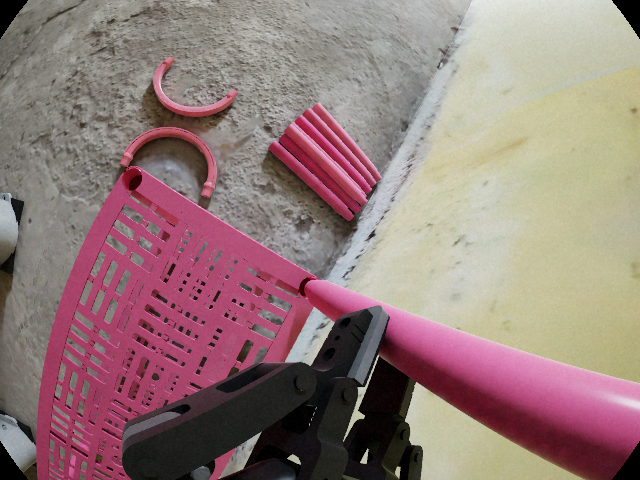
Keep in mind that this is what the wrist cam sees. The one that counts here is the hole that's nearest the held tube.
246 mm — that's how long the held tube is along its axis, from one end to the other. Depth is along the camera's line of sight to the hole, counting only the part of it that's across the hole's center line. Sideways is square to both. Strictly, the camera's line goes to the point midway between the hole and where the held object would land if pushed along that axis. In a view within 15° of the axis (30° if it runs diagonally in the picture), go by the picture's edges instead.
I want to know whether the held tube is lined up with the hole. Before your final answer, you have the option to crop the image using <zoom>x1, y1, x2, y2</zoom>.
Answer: <zoom>270, 240, 370, 340</zoom>
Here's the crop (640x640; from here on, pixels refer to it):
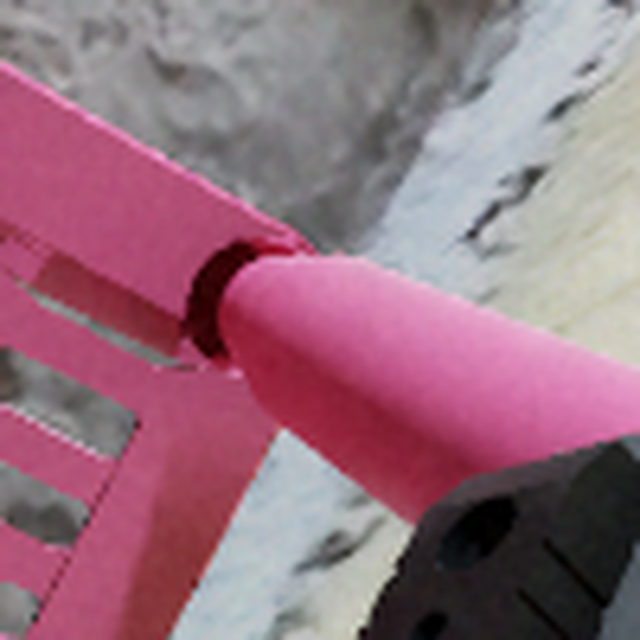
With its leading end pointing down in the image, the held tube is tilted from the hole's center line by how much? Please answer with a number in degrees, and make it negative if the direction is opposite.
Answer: -4
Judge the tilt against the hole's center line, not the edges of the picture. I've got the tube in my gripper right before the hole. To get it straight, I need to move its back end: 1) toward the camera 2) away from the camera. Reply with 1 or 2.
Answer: 2
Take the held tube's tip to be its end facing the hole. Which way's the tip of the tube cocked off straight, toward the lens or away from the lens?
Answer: Away
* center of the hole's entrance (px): (254, 308)
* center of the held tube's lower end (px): (278, 315)
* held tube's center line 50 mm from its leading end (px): (400, 386)
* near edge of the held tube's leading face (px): (222, 297)
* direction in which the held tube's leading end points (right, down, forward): [-0.31, 0.01, 0.95]
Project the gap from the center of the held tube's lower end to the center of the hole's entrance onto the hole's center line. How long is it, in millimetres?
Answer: Hard to tell from this far: about 0 to 26 mm. A closer look would help.
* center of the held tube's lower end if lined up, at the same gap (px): (275, 314)
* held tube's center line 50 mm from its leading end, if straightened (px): (425, 363)
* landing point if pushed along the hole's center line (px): (257, 309)
